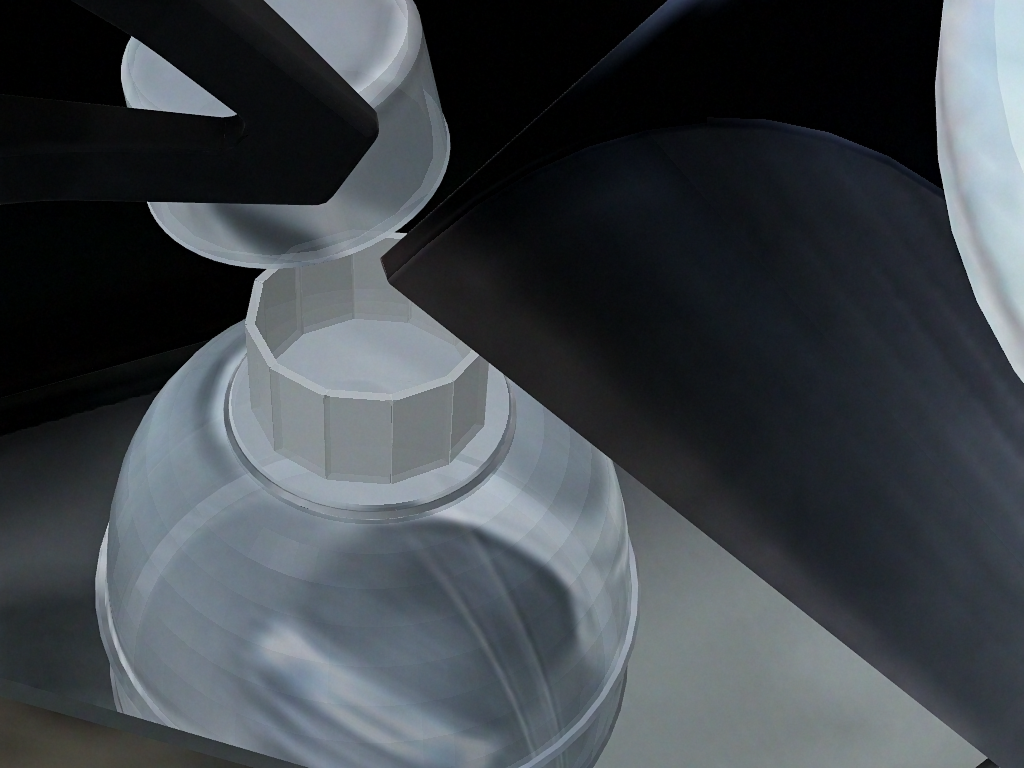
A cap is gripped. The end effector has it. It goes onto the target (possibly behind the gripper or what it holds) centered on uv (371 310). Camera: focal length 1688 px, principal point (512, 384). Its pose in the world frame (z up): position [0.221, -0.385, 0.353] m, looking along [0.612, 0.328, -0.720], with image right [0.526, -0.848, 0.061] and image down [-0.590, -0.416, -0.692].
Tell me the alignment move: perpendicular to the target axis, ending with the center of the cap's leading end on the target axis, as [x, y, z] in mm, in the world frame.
[1.1, -11.6, 0.0]

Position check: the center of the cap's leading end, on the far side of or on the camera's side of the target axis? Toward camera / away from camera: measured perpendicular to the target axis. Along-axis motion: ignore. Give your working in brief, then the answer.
Bottom at (297, 156), target at (371, 310)
Gap along the axis ≈ 23.7 mm
Pushed straight on, it lands at (302, 283)
Its miss has a component of 28.2 px away from the camera
Scale that way ≈ 4.68 px/mm
Offset = 28.2 / 4.68 = 6.0 mm
Answer: far side

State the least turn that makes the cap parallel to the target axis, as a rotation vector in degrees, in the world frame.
[6, 7, 0]

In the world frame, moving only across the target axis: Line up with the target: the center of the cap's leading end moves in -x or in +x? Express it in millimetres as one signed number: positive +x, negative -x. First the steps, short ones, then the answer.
Move right ≈ 9.9 mm, along [0.60, -0.80, 0.00]
Move away from the camera ≈ -6.0 mm, along [0.80, 0.60, 0.00]
x: 9.9 × 0.6 + -6.0 × 0.8 = 1.1 mm
Answer: +1.1

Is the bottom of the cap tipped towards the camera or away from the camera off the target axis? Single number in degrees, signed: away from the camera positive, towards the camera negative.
+3

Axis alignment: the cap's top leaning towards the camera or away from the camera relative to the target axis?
towards

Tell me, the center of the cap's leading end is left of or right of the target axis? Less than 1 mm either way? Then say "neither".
left

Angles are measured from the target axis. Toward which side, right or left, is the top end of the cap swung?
left

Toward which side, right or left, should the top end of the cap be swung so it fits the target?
right

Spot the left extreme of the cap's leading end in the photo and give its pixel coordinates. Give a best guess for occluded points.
(143, 175)

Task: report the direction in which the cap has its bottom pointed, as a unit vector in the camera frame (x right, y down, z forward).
[0.09, 0.65, 0.76]
